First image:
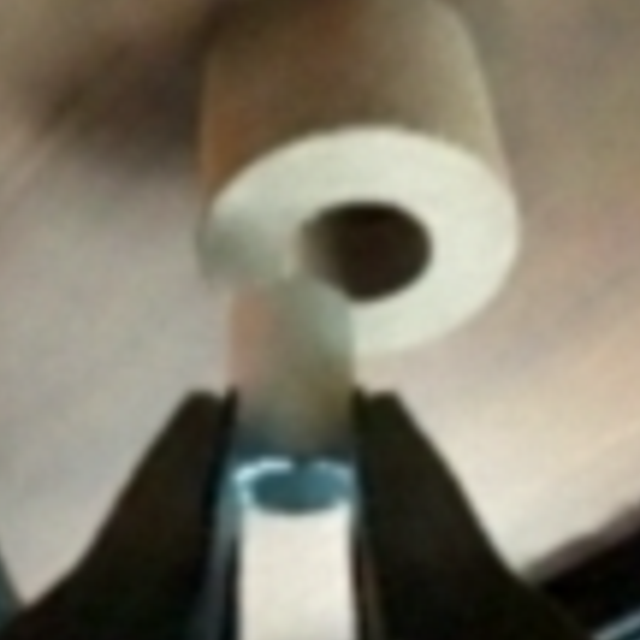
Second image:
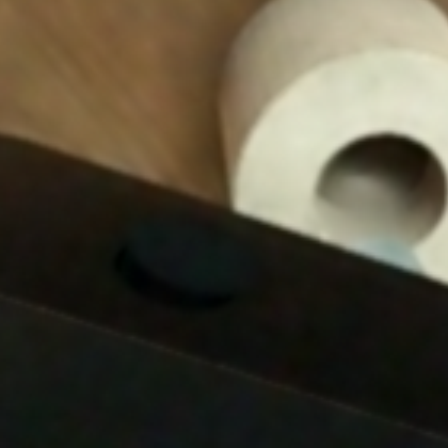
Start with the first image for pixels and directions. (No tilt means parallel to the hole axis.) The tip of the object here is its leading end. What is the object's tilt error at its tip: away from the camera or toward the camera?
The tip is off by 6° toward the camera.
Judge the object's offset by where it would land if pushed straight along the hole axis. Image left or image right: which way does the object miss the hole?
Image left
